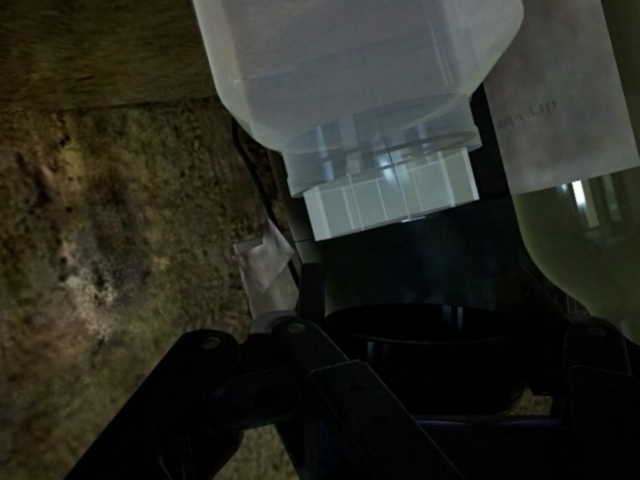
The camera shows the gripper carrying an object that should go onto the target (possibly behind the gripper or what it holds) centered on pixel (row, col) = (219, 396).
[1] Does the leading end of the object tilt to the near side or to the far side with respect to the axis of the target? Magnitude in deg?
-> 0 degrees
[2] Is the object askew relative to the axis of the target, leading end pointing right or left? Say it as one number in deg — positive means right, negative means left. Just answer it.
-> 14
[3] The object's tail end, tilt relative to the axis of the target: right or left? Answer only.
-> left
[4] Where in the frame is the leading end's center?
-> (420, 319)
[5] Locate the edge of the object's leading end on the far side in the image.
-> (416, 302)
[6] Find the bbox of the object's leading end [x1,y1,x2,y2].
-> [322, 302, 525, 344]
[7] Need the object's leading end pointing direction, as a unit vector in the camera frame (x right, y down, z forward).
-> [-0.01, -1.00, -0.06]
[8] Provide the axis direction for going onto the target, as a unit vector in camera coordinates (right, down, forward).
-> [-0.25, -0.97, -0.02]
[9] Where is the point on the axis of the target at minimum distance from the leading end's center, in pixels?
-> (421, 314)
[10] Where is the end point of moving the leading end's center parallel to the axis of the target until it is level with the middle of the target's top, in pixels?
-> (394, 220)
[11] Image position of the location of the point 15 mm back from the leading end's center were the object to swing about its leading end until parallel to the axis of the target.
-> (433, 371)
